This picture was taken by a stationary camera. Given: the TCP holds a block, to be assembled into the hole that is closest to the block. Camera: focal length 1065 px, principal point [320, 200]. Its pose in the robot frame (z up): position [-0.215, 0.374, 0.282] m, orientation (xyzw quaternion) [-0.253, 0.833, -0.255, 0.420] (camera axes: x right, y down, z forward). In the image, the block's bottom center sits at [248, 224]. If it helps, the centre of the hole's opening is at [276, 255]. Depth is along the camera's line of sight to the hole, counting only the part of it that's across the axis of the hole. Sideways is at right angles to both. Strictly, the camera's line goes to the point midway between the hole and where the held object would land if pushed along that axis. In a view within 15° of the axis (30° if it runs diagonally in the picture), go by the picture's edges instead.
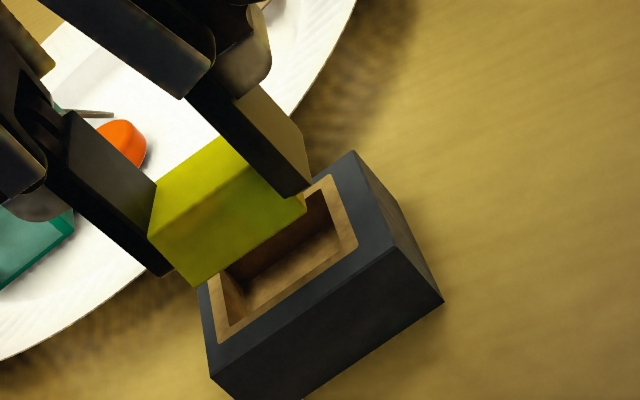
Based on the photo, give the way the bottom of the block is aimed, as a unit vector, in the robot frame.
[-0.09, 0.06, -0.99]
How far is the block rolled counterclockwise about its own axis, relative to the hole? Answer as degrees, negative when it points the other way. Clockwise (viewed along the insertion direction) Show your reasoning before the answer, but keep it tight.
Across its bottom, its midline runs from [194, 261] to [303, 186]
Matched to the hole, that would run from [194, 261] to [303, 185]
So it's rolled about 1° clockwise
Final answer: -1
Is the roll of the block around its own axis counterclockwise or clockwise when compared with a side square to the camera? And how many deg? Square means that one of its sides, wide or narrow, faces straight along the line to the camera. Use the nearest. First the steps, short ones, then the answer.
Across its bottom, its midline runs from [194, 261] to [303, 186]
Square to the camera, that would run from [196, 269] to [299, 179]
So it's rolled about 16° clockwise
Final answer: clockwise, 16°
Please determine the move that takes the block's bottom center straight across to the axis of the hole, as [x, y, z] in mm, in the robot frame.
[-0.4, 0.4, 0.0]
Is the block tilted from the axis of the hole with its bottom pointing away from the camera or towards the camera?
towards
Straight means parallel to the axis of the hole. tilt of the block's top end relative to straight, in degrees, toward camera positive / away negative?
-5°
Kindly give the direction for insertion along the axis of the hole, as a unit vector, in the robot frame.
[0.00, 0.00, -1.00]
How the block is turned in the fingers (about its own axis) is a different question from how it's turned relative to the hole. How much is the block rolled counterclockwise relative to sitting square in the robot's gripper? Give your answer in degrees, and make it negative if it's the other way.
6
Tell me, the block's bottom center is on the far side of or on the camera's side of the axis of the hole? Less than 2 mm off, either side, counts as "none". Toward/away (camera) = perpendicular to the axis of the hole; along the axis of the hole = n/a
none
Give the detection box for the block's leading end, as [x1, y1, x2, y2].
[193, 162, 309, 290]
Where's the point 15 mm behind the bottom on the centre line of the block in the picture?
[207, 178]
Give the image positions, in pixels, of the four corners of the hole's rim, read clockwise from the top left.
[217, 262], [320, 187], [342, 248], [229, 327]
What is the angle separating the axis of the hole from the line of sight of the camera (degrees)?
58°
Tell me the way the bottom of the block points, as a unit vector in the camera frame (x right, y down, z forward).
[0.58, 0.70, 0.43]
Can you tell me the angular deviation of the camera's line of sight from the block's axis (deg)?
66°
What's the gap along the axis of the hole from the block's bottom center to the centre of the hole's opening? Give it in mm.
11.2 mm
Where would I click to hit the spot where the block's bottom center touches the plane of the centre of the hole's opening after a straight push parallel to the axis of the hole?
[276, 253]
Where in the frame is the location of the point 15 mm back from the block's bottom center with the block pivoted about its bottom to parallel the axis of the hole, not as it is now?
[207, 182]
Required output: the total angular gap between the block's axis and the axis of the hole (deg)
6°
